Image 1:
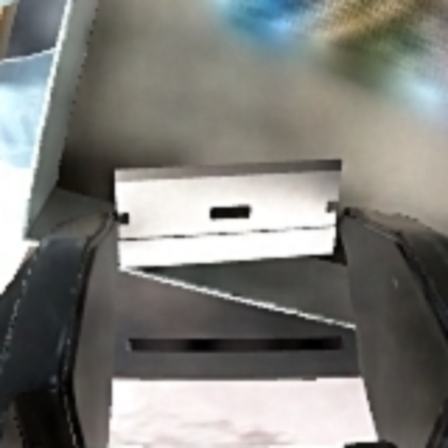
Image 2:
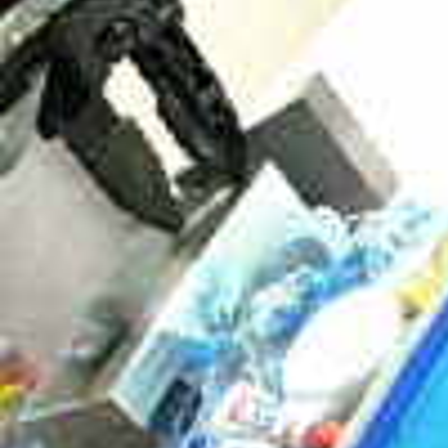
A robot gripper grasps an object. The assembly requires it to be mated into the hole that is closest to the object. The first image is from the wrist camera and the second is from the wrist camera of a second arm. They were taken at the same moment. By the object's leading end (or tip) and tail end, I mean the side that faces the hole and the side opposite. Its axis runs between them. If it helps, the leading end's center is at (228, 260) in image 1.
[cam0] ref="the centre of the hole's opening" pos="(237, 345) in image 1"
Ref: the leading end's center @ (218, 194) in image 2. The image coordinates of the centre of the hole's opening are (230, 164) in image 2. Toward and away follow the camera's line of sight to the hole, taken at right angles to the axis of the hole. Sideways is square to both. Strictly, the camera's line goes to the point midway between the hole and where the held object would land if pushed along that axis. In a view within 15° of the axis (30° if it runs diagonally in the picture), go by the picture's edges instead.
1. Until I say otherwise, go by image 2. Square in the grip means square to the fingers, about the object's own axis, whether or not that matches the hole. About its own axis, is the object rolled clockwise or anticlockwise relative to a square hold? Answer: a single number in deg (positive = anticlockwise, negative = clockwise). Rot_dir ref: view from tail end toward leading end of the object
6

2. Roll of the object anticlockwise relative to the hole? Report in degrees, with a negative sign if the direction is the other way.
7

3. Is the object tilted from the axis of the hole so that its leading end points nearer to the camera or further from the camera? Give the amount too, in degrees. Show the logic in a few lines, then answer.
If it were straight, the object would be seen about 47° from end-on
It's seen about 46° from end-on
Its tail end leans 47 - 46 = 1° nearer to the camera, so its leading end points further from the camera
=> Further, 1°

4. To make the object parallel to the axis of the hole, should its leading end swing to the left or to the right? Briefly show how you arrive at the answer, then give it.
Leading end at (218, 194)
10 mm back along its center line: (207, 209)
If it were straight, that would be at (208, 211)
The difference has a component of 1.9 px to the left
At about 2.21 px/mm, that's 1.9 / 2.21 = 0.9 mm
Its tail end leans asin(0.9 / 10) = 5° that way, so its leading end points to the right
=> Left

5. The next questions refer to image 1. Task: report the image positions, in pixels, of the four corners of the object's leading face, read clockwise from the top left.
(120, 265), (330, 251), (332, 254), (120, 269)

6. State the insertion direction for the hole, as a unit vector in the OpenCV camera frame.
[0.00, 0.92, 0.40]

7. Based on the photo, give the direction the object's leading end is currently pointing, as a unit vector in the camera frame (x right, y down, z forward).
[0.00, 0.87, 0.49]

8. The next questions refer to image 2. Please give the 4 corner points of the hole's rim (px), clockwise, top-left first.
(196, 181), (261, 139), (266, 146), (202, 188)

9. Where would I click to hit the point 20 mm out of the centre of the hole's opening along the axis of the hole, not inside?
(210, 196)

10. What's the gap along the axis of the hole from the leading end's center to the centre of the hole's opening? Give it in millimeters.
17.8 mm

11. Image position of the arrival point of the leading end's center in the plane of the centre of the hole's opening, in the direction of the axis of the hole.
(236, 165)

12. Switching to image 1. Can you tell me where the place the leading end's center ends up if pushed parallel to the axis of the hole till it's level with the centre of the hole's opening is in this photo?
(226, 339)

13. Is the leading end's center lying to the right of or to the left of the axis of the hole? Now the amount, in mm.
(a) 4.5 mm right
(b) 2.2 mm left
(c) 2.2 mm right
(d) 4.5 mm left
b

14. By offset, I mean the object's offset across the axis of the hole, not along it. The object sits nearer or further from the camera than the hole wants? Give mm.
Further, 1.8 mm.

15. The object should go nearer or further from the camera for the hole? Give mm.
Nearer, 1.8 mm.
